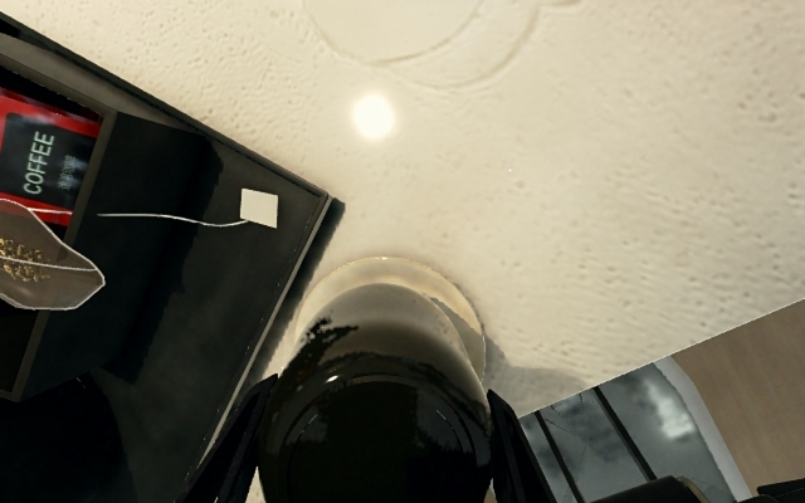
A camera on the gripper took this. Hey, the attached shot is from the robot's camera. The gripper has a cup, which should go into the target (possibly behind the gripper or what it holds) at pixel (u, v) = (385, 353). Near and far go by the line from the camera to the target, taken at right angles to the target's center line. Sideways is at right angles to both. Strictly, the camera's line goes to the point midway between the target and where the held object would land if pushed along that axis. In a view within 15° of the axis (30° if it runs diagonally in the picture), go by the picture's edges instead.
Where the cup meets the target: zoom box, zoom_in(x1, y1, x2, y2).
zoom_in(200, 113, 590, 503)
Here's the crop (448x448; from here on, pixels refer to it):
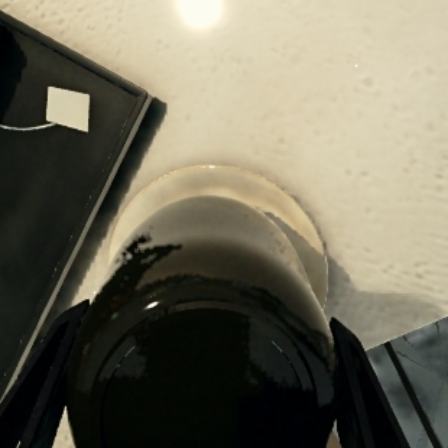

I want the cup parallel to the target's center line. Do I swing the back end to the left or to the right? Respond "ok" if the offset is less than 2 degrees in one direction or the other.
Left

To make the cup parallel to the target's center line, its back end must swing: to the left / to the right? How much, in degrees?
Left, 8 degrees

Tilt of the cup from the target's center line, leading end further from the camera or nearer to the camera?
Further

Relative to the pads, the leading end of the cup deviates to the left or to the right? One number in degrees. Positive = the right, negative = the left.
-1

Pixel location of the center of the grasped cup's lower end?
[207, 285]

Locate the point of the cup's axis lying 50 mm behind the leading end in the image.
[206, 336]

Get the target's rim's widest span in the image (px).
210 px

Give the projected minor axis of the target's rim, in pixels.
194 px

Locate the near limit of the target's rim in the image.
[256, 182]

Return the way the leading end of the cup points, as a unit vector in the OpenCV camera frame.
[-0.06, -0.03, 1.00]

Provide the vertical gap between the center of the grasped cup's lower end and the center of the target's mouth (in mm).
14.3 mm

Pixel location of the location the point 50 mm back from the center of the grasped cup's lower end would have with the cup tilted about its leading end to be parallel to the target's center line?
[178, 347]

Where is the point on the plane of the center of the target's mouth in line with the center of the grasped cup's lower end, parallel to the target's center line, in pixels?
[212, 273]
